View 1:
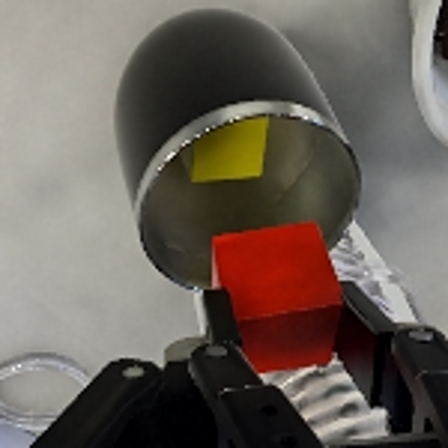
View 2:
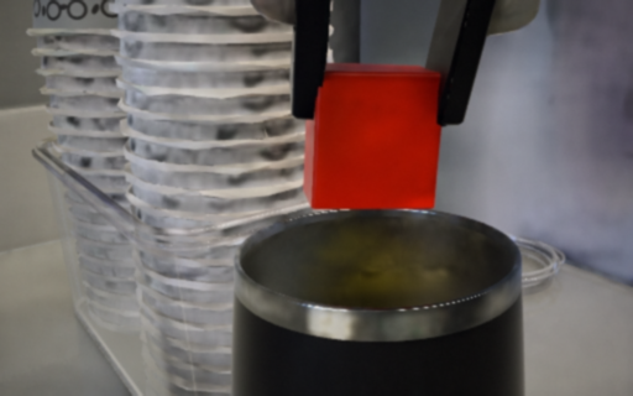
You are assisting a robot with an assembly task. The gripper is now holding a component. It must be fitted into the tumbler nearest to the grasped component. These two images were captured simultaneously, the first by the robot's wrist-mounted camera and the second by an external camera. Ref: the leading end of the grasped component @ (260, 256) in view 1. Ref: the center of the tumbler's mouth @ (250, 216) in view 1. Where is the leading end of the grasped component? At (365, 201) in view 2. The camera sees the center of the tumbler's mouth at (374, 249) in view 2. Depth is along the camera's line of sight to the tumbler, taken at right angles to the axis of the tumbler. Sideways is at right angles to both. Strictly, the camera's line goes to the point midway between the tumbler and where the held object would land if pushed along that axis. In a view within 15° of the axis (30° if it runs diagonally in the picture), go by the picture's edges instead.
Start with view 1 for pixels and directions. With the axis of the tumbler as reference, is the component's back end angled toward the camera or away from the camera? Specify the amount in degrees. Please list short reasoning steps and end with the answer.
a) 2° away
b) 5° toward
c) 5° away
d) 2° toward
Leading end at (260, 256)
30 mm back along its center line: (276, 328)
If it were straight, that would be at (285, 320)
The difference has a component of 5.5 px away from the camera
At about 2.04 px/mm, that's 5.5 / 2.04 = 2.7 mm
Its back end leans asin(2.7 / 30) = 5° that way, so its leading end points toward the camera
=> c

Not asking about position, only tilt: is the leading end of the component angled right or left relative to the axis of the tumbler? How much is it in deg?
Right, 7°

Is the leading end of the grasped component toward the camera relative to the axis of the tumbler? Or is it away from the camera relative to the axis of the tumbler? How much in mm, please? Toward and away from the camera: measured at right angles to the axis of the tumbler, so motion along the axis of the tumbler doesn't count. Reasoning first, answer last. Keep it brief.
View 1: leading end at (260, 256), tumbler at (250, 216)
View 2: leading end at (365, 201), tumbler at (374, 249)
Let g be the gap along the axis, d the offset away from view 1's camera, and s the offset to the right in view 1
s ≈ -1.8 mm
In view 1 it looks 14.2 mm out along the axis: 0.65 g + 0.76 d + 0.01 s = 14.2
In view 2 it looks 13.9 mm out along the axis: 0.93 g + 0.32 d - 0.18 s = 13.9
Solving: g = 11.6 mm, d = 8.8 mm
=> Away, 8.8 mm
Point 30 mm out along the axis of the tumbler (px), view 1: (273, 274)
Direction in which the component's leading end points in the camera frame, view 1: [-0.07, -0.76, 0.64]
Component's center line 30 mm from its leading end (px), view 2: (370, 95)
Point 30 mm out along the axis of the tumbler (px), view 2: (374, 144)
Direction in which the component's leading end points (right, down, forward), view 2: [-0.04, 0.99, 0.17]
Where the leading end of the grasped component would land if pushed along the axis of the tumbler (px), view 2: (365, 238)
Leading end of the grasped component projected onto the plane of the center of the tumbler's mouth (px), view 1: (252, 235)

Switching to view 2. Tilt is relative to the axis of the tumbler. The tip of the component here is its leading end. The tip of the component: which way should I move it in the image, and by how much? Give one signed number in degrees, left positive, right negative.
-3°
